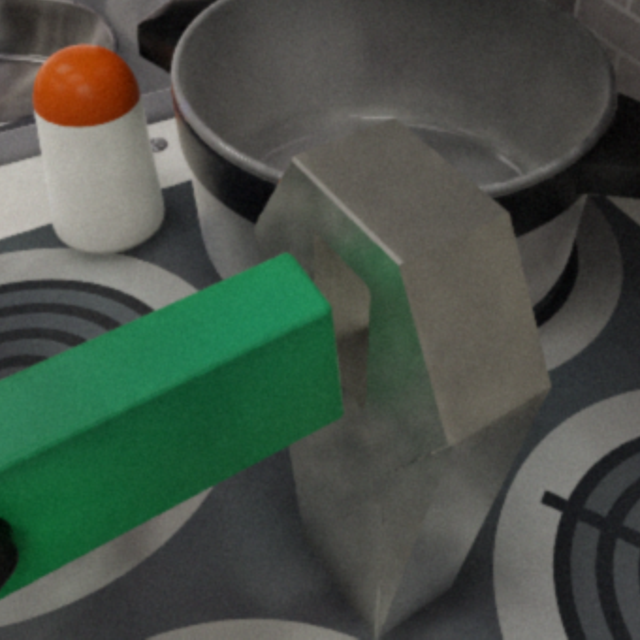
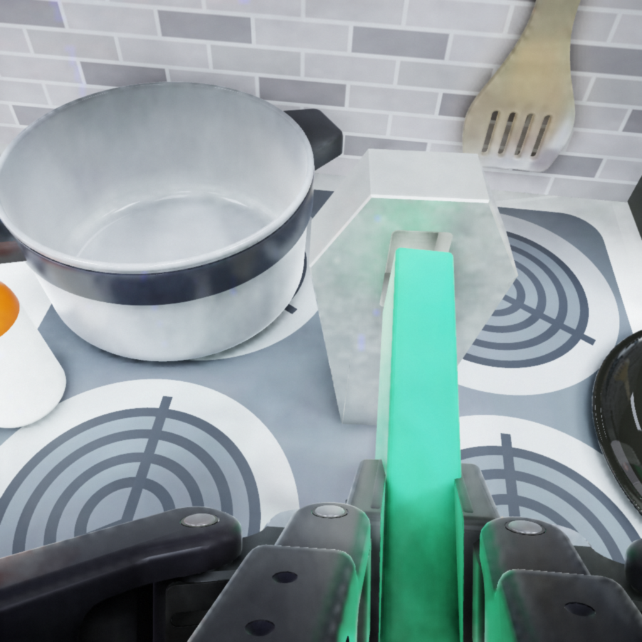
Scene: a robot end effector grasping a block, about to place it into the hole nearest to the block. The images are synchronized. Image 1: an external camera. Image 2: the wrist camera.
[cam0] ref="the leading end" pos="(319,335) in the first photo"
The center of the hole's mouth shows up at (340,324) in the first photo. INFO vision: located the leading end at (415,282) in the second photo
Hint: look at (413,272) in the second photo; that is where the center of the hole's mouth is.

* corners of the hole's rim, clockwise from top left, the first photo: (313,229), (370,288), (365,413), (314,353)
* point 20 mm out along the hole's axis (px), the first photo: (231,377)
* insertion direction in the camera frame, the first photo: [0.81, -0.34, 0.48]
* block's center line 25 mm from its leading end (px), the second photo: (414,361)
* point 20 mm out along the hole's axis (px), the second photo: (419,327)
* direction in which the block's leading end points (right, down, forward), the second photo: [0.10, -0.81, 0.57]
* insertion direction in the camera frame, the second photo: [0.03, -0.76, 0.65]
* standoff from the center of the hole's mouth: 4 mm
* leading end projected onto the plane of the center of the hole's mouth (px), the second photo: (414,272)
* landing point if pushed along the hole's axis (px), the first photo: (340,324)

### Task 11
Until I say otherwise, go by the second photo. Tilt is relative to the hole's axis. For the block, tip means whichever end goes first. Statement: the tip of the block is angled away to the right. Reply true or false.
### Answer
true

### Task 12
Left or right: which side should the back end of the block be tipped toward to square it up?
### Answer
Right

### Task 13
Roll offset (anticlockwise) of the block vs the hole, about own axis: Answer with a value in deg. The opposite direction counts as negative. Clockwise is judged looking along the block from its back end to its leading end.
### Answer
0

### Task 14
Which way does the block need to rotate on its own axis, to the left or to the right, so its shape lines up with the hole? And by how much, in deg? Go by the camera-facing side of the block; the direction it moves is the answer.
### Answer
0 degrees

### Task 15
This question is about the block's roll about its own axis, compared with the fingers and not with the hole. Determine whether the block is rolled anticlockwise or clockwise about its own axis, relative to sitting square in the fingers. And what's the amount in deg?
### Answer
9 degrees clockwise

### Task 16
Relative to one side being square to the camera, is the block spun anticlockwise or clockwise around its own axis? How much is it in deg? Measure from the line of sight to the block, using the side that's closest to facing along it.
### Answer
9 degrees clockwise

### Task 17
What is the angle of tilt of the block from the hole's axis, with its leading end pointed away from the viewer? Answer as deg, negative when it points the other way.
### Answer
-4

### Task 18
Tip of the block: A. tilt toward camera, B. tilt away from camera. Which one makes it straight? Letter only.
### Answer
B
